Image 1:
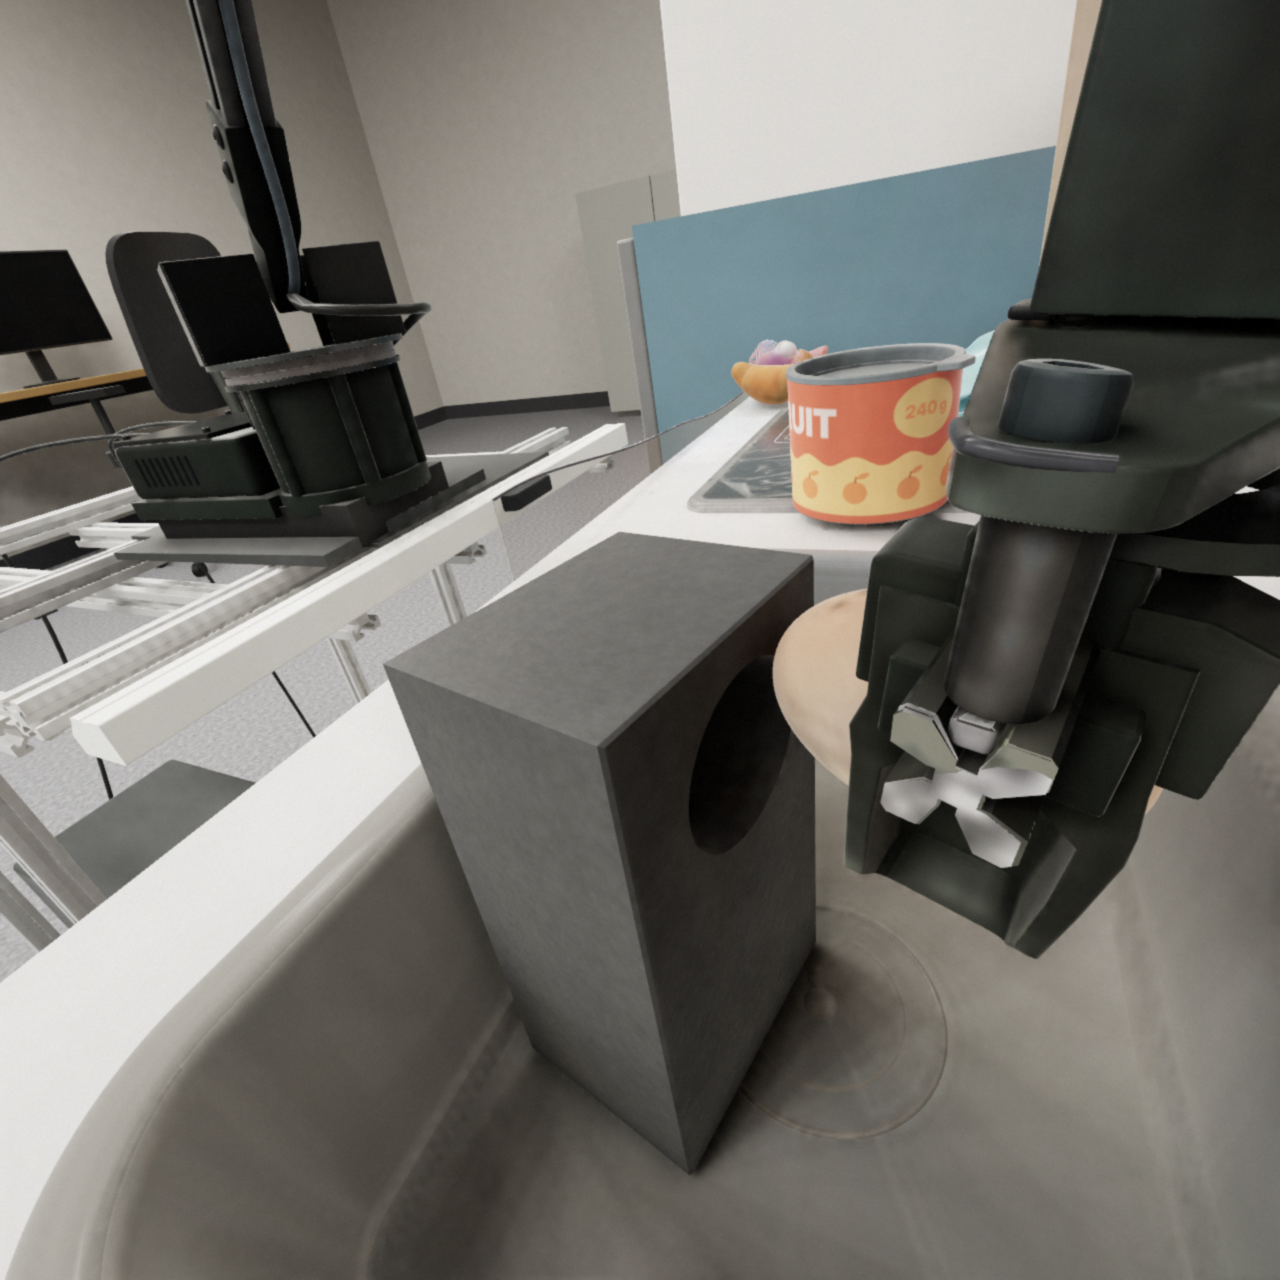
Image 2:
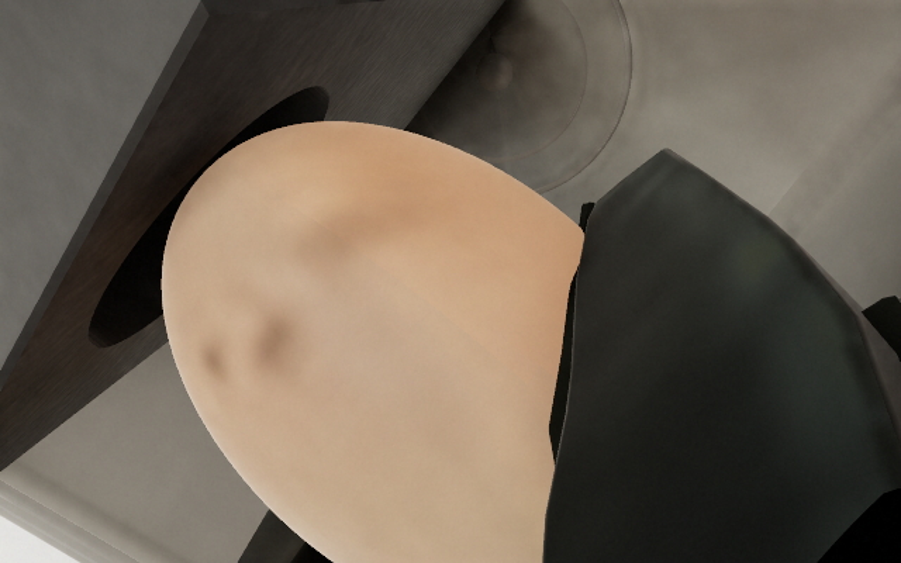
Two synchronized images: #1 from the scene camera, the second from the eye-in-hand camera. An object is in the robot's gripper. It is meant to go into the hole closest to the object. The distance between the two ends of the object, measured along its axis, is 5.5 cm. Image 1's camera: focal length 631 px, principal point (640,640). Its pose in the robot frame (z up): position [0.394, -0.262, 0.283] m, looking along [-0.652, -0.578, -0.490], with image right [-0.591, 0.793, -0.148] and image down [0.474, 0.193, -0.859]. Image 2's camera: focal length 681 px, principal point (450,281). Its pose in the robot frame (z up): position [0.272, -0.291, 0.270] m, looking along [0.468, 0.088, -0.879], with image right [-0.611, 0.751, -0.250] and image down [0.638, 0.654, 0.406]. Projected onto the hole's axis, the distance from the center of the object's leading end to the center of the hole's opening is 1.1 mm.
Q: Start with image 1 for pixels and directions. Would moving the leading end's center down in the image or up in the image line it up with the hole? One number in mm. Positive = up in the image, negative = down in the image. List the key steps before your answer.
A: Leading end at (783,646), hole at (747,754)
Gap along the axis ≈ 1.1 mm
Pushed straight in, it lands at (778,645)
Its miss has a component of 113.2 px up in the image
Scale that way ≈ 5.6 px/mm
Offset = 113.2 / 5.6 = 20.2 mm
Answer: -20.2

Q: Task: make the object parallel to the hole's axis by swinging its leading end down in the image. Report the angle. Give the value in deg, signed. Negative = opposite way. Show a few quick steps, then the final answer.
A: Leading end at (783,646)
50 mm back along its center line: (1113,770)
If it were straight, that would be at (1130,721)
The difference has a component of 52.3 px down in the image
At about 7.47 px/mm, that's 52.3 / 7.47 = 7.0 mm
Its rear end leans asin(7.0 / 50) = 8° that way, so its leading end points up in the image
Answer: 8

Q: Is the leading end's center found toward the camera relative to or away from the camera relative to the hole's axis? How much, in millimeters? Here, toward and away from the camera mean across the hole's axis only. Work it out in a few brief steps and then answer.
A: Image 1: leading end at (783,646), hole at (747,754)
Image 2: leading end at (203,175), hole at (218,220)
Let g be the gap along the axis, d the offset away from image 1's camera, and s the offset downward in image 1
s ≈ -20.2 mm
In image 1 it looks 0.6 mm out along the axis: 0.92 g + 0.39 d + 0.04 s = 0.6
In image 2 it looks -2.0 mm across the axis (down is positive): -1.0 d + 0.05 s = -2.0
Solving: g = 1.1 mm, d = 1.0 mm
Answer: Away, 1.0 mm

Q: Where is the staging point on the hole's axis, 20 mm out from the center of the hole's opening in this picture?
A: (859,791)

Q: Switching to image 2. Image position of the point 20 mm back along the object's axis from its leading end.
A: (385,330)

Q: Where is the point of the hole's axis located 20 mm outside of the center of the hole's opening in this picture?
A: (356,337)

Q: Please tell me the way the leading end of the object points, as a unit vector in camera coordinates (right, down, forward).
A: [-0.72, -0.65, -0.23]

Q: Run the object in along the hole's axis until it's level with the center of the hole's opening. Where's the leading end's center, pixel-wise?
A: (193,166)
